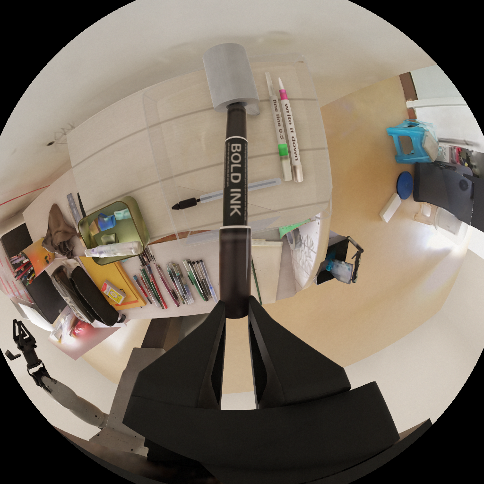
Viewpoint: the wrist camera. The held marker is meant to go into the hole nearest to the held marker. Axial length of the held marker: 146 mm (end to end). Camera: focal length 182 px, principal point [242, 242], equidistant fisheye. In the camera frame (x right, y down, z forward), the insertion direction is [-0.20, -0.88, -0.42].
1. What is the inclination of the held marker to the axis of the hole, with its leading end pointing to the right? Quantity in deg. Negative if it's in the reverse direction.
9

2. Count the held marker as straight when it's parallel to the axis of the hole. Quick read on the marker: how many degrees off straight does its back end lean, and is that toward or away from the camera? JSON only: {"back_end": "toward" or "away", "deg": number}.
{"back_end": "toward", "deg": 27}

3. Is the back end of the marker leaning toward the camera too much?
Yes

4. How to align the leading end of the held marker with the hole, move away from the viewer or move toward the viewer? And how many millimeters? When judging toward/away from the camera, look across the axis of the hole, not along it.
Can't tell exactly from this view: somewhere between 1.0 mm away and 14.0 mm away. I'd look again from closer, or from another side.

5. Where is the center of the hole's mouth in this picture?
[236, 105]

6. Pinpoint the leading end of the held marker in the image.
[237, 108]

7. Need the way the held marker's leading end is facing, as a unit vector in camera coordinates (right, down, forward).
[0.00, -1.00, 0.02]

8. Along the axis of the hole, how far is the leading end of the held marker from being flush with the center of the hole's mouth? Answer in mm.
4.6 mm

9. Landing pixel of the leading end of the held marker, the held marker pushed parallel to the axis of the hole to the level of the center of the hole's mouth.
[236, 103]
